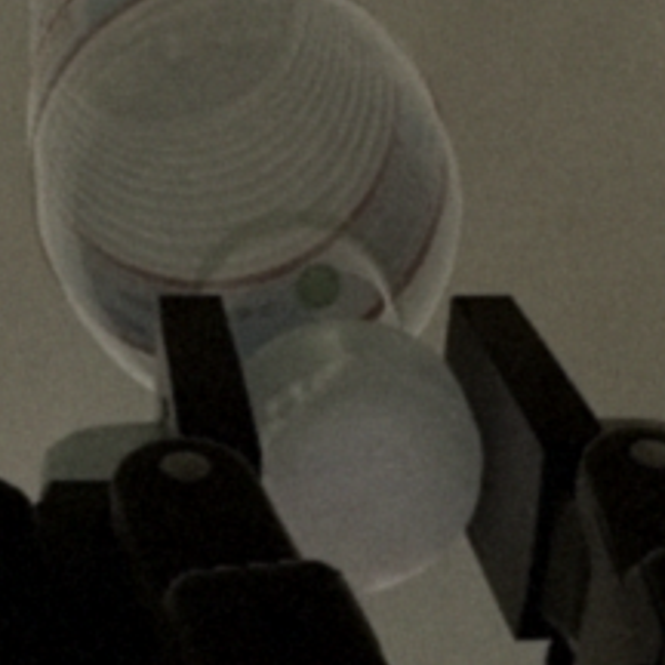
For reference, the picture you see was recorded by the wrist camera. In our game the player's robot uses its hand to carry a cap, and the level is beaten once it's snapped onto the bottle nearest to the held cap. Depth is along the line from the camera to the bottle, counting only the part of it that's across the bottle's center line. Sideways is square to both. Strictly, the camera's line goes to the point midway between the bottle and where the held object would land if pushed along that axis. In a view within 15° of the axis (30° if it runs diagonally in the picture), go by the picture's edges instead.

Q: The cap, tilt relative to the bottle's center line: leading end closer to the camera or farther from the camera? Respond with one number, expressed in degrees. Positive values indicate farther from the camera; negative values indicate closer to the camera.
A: 1
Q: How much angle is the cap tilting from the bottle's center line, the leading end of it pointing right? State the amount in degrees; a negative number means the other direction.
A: 0
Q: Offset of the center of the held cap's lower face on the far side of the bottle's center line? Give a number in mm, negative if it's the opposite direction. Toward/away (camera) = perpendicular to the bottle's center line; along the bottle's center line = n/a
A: 1.9
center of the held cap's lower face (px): (336, 437)
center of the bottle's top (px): (308, 353)
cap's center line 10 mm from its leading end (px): (353, 483)
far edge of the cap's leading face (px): (373, 539)
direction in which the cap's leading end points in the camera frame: [-0.02, -0.34, 0.94]
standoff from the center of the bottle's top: 17.0 mm
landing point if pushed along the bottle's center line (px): (311, 367)
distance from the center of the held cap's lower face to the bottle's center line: 1.9 mm
